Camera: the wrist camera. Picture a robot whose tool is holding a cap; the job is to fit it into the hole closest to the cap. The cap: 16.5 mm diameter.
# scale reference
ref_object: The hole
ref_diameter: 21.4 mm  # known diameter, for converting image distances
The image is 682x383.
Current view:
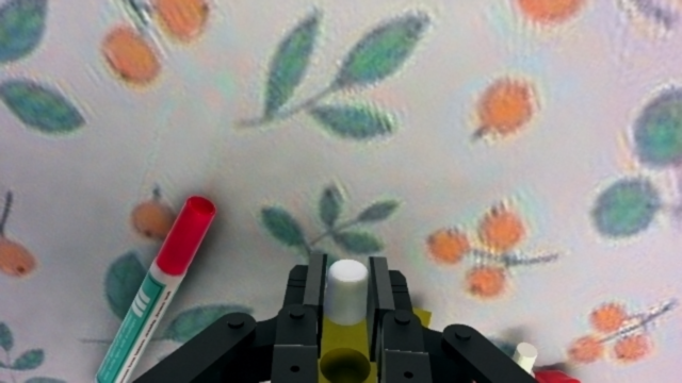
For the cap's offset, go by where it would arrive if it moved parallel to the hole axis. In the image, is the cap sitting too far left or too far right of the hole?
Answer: Left

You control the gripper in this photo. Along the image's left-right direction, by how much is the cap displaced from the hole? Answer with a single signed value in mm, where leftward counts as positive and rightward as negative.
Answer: +2.1 mm

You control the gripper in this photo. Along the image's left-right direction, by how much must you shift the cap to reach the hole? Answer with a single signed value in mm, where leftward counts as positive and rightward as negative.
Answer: -2.1 mm

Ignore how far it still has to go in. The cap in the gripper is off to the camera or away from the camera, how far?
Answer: To the camera, 4.0 mm.
